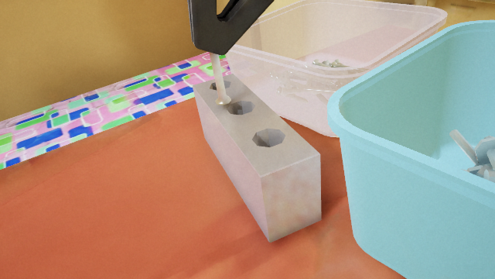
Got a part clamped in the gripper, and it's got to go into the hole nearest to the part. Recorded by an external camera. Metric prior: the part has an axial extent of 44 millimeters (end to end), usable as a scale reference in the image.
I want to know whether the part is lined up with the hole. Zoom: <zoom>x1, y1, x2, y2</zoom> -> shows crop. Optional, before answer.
<zoom>190, 30, 300, 140</zoom>
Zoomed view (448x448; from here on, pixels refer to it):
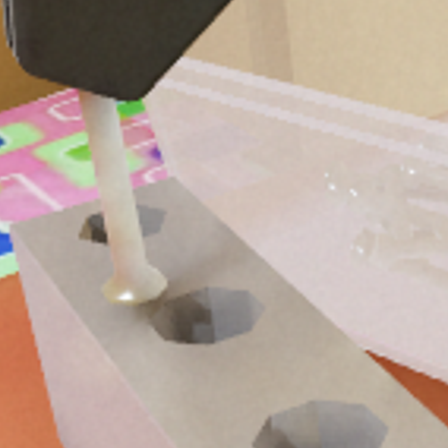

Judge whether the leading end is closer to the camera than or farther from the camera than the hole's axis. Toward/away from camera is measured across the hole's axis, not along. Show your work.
Leading end at [136, 295], hole at [207, 315]
Gap along the axis ≈ 2.0 mm
Pushed straight in, it lands at [139, 309]
Its miss has a component of 17.3 px farther from the camera
Scale that way ≈ 3.92 px/mm
Offset = 17.3 / 3.92 = 4.4 mm
Answer: Farther

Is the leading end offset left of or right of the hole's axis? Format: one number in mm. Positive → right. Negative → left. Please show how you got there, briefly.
Leading end at [136, 295], hole at [207, 315]
Gap along the axis ≈ 2.0 mm
Pushed straight in, it lands at [139, 309]
Its miss has a component of 66.2 px left
Scale that way ≈ 8.19 px/mm
Offset = 66.2 / 8.19 = 8.1 mm
Answer: -8.1

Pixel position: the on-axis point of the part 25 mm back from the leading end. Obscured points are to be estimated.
[97, 100]

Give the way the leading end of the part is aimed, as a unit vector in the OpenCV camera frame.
[0.14, 0.82, 0.56]
